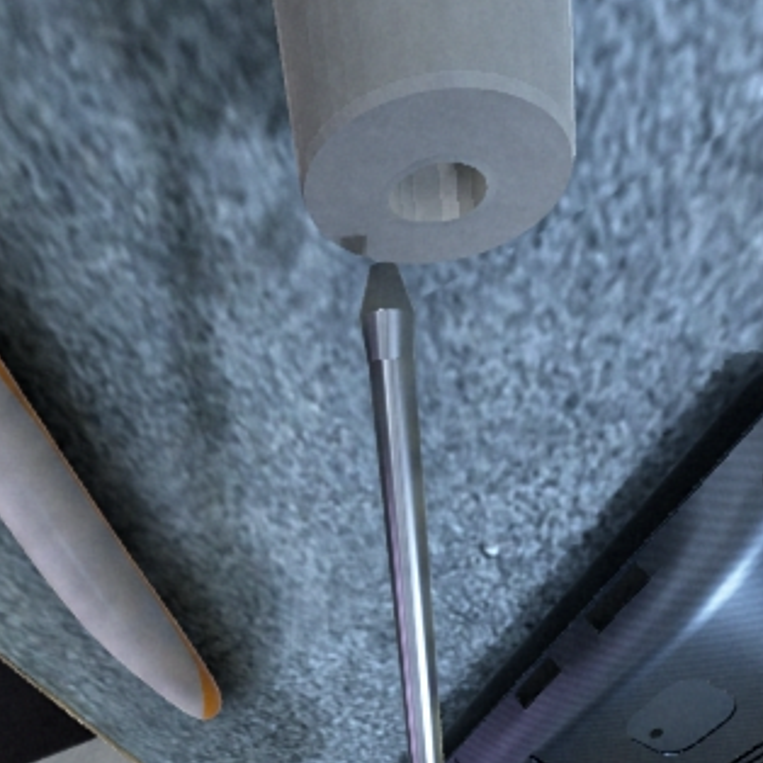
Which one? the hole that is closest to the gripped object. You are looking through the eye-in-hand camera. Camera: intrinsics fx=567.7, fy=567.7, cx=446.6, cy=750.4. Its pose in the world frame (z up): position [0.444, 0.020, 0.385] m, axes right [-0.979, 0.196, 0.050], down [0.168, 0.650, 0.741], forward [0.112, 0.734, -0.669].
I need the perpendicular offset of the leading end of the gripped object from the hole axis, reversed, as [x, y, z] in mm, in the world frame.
[-4.5, -0.3, 1.3]
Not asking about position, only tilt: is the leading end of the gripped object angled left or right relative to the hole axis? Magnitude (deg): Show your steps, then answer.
Leading end at (382, 264)
30 mm back along its center line: (421, 649)
If it were straight, that would be at (427, 664)
The difference has a component of 7.7 px left
At about 10.46 px/mm, that's 7.7 / 10.46 = 0.7 mm
Its rear end leans asin(0.7 / 30) = 1° that way, so its leading end points right
So: right, 1°
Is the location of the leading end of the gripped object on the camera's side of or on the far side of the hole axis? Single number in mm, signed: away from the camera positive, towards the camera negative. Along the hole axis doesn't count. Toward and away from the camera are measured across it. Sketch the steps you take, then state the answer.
Leading end at (382, 264), hole at (437, 195)
Gap along the axis ≈ 2.9 mm
Pushed straight in, it lands at (377, 216)
Its miss has a component of 13.6 px away from the camera
Scale that way ≈ 8.52 px/mm
Offset = 13.6 / 8.52 = 1.6 mm
So: 1.6
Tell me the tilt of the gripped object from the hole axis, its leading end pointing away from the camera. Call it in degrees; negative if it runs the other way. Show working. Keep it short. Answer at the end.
If it were straight, the gripped object would be seen about 67° from end-on
It's seen about 78° from end-on
Its rear end leans 78 - 67 = 11° away from the camera, so its leading end points towards the camera
So: -11
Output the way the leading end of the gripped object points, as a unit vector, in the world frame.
[-0.13, -0.94, -0.32]
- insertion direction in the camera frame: [-0.10, -0.95, -0.31]
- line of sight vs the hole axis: 64°
